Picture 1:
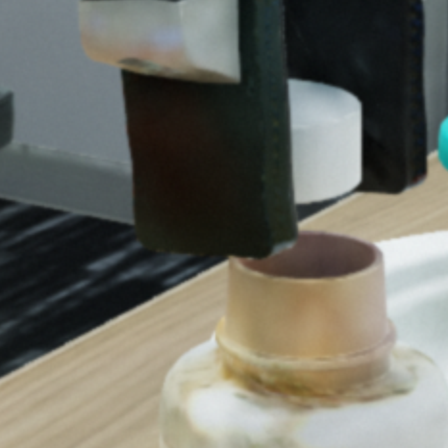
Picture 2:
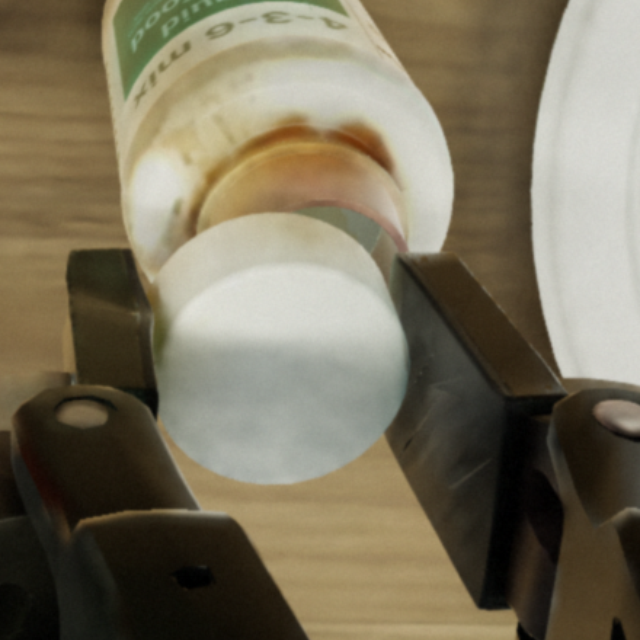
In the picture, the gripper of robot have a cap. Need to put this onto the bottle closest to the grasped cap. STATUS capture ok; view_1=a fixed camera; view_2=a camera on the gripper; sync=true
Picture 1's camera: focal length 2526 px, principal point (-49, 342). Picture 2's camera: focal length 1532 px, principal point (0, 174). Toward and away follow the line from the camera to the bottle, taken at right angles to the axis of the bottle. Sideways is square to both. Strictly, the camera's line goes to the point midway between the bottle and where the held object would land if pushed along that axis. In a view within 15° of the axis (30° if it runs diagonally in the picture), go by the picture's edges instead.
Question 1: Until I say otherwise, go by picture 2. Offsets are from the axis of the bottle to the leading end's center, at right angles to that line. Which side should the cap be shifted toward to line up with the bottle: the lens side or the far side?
the far side
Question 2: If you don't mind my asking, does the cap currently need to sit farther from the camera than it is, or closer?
farther
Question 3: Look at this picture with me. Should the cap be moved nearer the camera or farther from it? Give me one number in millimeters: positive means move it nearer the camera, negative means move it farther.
-5 mm
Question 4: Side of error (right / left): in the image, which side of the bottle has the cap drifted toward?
Left
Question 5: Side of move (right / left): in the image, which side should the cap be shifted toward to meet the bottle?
Right
